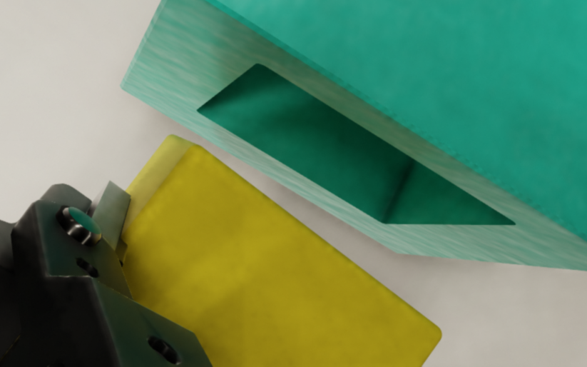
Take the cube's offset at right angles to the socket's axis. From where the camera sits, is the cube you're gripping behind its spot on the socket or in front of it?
In front

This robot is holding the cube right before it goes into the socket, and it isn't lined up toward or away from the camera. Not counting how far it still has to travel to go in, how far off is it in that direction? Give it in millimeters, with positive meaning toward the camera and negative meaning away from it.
+2.3 mm

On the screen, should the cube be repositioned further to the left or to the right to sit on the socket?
It should be repositioned further to the right.

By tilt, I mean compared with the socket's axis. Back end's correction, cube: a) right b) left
a

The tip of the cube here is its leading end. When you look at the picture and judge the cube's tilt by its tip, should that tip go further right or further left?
The tip should go further left.

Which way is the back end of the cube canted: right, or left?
It's canted left.

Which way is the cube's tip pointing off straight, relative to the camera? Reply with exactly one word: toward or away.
toward

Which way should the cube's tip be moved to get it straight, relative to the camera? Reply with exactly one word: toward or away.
away
